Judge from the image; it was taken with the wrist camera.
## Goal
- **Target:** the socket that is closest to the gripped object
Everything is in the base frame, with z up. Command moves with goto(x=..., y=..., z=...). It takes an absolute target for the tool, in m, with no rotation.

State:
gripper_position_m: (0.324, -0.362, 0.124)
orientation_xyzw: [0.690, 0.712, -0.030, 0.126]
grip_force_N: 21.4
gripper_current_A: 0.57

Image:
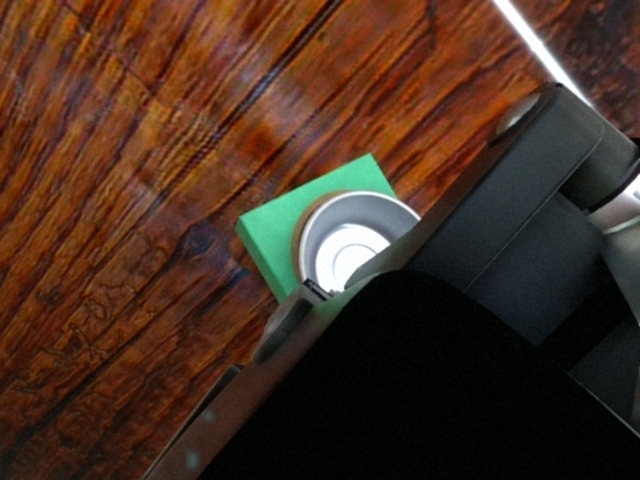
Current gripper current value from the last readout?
0.57 A
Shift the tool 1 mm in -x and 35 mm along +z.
goto(x=0.323, y=-0.362, z=0.159)
